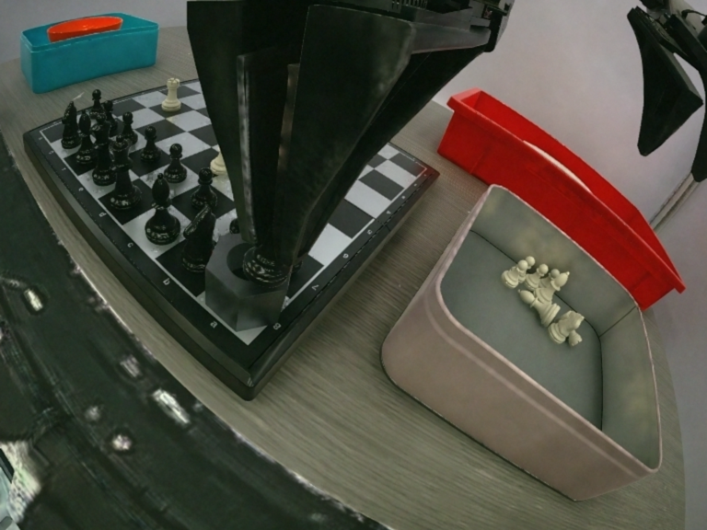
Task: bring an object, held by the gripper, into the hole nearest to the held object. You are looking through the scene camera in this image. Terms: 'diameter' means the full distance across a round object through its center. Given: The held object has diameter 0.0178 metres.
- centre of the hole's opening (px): (251, 260)
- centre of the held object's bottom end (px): (264, 271)
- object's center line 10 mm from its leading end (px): (271, 251)
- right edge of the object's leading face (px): (286, 277)
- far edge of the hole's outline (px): (255, 243)
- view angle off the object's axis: 51°

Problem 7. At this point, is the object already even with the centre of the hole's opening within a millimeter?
no
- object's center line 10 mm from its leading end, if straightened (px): (268, 253)
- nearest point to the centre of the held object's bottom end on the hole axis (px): (253, 249)
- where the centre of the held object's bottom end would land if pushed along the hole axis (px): (262, 283)

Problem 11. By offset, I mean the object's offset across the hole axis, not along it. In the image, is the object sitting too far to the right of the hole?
Yes

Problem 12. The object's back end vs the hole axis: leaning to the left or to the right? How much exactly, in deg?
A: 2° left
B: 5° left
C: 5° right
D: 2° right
C

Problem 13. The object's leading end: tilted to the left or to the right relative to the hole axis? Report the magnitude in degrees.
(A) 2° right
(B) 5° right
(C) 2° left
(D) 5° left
D

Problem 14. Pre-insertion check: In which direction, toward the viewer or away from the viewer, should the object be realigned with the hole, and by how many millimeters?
Away from the viewer, 10.4 mm

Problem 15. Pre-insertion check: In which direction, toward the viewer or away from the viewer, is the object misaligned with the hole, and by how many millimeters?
Toward the viewer, 10.4 mm

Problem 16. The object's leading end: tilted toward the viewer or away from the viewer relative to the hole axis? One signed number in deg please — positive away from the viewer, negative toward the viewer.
-10

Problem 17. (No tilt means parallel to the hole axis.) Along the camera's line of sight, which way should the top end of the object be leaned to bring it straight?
Toward the camera
